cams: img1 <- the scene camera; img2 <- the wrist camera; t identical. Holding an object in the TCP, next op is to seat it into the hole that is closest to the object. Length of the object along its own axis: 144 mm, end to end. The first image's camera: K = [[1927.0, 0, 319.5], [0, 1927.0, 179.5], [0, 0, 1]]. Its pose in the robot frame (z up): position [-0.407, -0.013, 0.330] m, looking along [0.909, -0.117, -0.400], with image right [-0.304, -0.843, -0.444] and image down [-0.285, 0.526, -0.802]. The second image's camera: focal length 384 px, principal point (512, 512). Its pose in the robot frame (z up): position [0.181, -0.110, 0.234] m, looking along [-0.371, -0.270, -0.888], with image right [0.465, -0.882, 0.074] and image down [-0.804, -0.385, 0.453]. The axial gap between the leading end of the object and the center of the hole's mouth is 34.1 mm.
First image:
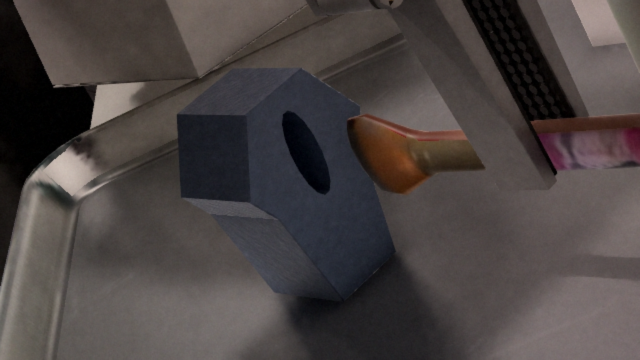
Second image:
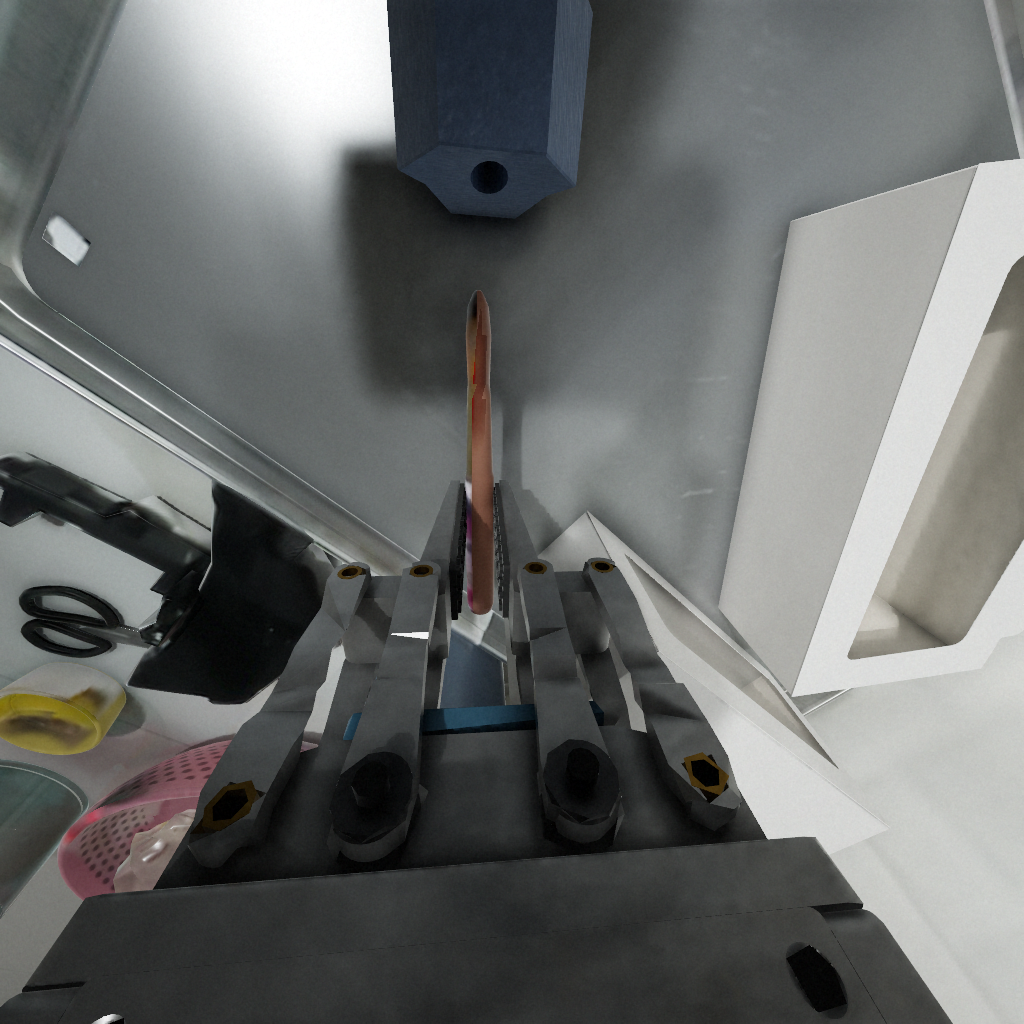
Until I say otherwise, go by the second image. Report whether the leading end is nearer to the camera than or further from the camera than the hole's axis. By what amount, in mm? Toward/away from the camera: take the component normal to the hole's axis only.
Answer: nearer, 2 mm

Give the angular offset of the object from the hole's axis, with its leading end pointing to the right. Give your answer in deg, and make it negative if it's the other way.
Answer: -1

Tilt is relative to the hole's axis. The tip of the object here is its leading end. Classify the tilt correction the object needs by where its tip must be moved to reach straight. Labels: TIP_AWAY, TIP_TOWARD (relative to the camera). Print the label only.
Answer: TIP_TOWARD

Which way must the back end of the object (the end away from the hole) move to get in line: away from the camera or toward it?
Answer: Away from the camera

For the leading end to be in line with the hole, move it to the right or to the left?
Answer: right

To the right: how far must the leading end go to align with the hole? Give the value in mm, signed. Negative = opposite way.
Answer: +3

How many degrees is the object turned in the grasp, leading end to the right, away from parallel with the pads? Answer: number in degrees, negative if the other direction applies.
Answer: 0

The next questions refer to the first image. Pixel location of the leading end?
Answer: (359, 156)

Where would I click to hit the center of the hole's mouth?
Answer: (306, 153)

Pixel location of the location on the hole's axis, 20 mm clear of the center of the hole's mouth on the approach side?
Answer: (342, 154)

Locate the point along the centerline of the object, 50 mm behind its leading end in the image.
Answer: (458, 150)

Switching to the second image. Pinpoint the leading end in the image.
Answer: (477, 292)

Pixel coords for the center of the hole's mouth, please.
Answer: (489, 179)

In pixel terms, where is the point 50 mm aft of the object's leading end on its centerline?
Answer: (479, 426)

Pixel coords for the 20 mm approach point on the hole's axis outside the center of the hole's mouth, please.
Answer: (487, 249)

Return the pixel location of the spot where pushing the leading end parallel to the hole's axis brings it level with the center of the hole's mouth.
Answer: (478, 176)

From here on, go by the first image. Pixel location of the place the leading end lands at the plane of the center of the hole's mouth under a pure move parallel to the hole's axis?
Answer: (297, 153)
